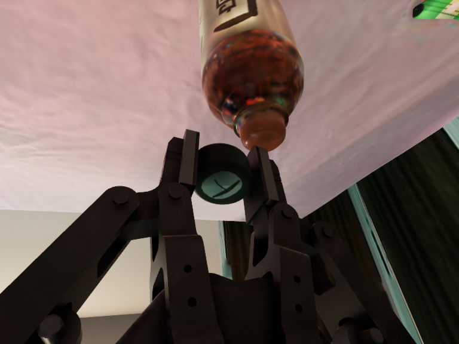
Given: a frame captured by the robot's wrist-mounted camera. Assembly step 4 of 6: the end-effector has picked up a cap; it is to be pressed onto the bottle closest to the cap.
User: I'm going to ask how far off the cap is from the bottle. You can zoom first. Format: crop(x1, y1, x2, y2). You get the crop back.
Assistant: crop(150, 80, 360, 290)
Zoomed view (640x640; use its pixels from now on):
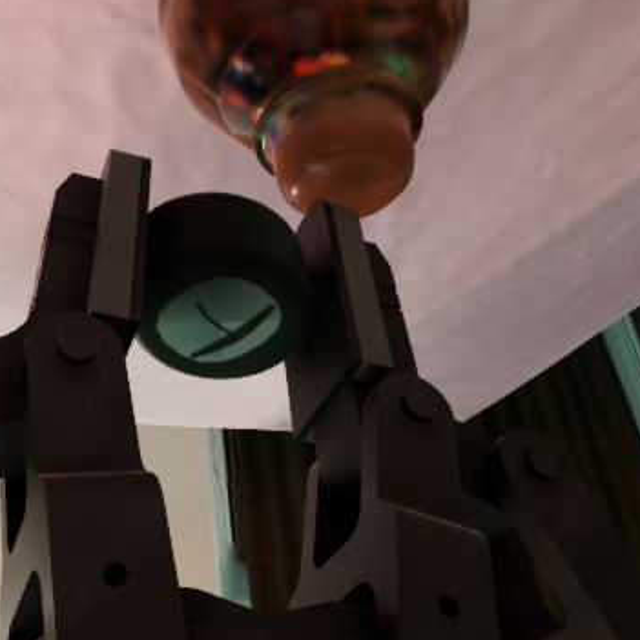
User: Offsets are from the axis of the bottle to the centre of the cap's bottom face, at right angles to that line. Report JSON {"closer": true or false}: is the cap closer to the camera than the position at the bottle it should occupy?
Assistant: {"closer": true}
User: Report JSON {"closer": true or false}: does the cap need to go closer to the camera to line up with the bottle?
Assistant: {"closer": false}
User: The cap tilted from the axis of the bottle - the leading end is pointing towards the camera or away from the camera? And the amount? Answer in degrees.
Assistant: 14° away
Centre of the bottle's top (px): [350, 192]
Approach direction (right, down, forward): [-0.10, -0.84, 0.54]
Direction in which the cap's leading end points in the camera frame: [-0.06, -0.68, 0.73]
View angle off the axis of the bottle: 53°
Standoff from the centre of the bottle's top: 12.3 mm
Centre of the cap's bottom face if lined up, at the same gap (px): [362, 246]
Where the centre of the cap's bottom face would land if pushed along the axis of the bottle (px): [208, 201]
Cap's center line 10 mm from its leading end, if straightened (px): [219, 306]
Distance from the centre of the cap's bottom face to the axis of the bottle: 26.0 mm
